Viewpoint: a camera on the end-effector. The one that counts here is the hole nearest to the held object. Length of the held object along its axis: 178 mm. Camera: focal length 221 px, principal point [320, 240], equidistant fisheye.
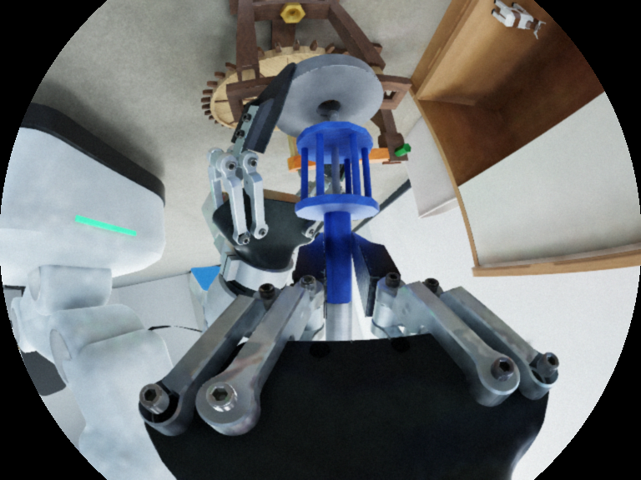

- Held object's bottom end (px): [333, 111]
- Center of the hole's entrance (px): [329, 108]
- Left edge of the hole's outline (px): [317, 112]
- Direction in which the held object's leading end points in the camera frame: [-0.01, -1.00, 0.09]
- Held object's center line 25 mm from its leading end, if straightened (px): [342, 138]
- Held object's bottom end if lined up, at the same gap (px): [329, 109]
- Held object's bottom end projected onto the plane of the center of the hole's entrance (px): [332, 110]
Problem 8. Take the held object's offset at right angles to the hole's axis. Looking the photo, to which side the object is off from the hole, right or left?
Right
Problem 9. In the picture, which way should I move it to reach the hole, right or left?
left
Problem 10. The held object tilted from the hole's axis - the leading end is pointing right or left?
Right
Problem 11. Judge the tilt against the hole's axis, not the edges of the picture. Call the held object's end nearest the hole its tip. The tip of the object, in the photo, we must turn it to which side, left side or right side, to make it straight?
left
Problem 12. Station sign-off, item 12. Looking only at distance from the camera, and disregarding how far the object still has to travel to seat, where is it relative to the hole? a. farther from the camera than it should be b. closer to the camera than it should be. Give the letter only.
a
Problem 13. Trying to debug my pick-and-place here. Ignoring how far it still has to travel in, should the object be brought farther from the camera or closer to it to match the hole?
Closer
